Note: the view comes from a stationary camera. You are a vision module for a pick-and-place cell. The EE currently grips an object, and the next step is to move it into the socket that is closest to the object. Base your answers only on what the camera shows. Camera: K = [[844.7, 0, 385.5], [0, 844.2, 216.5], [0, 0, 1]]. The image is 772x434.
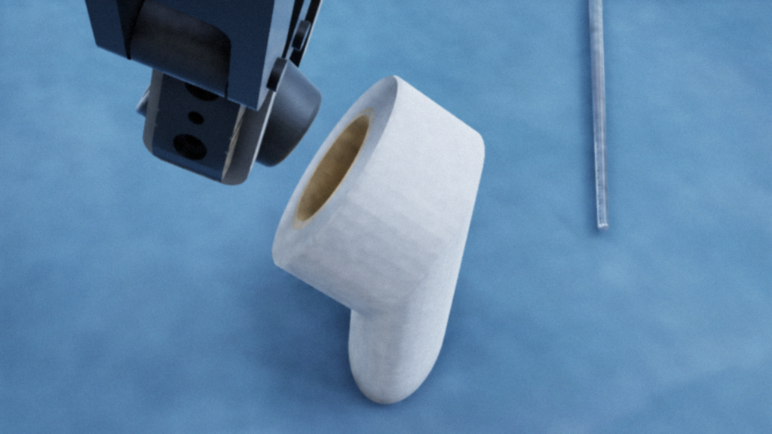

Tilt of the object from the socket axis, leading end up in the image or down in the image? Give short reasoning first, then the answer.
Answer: Leading end at [297, 131]
10 mm back along its center line: [260, 105]
If it were straight, that would be at [258, 106]
The difference has a component of 1.6 px up in the image
At about 4.58 px/mm, that's 1.6 / 4.58 = 0.3 mm
Its rear end leans asin(0.3 / 10) = 2° that way, so its leading end points down in the image
=> Down
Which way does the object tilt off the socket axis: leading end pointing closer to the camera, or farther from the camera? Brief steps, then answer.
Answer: If it were straight, the object would be seen about 81° from end-on
It's seen about 79° from end-on
Its rear end leans 81 - 79 = 2° closer to the camera, so its leading end points farther from the camera
=> Farther
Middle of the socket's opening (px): [332, 167]
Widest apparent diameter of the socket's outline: 125 px
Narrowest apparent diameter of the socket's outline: 28 px
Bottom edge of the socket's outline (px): [298, 220]
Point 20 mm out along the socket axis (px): [256, 118]
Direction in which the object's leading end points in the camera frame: [0.78, 0.53, 0.33]
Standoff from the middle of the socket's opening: 10.6 mm
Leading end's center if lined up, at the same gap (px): [292, 142]
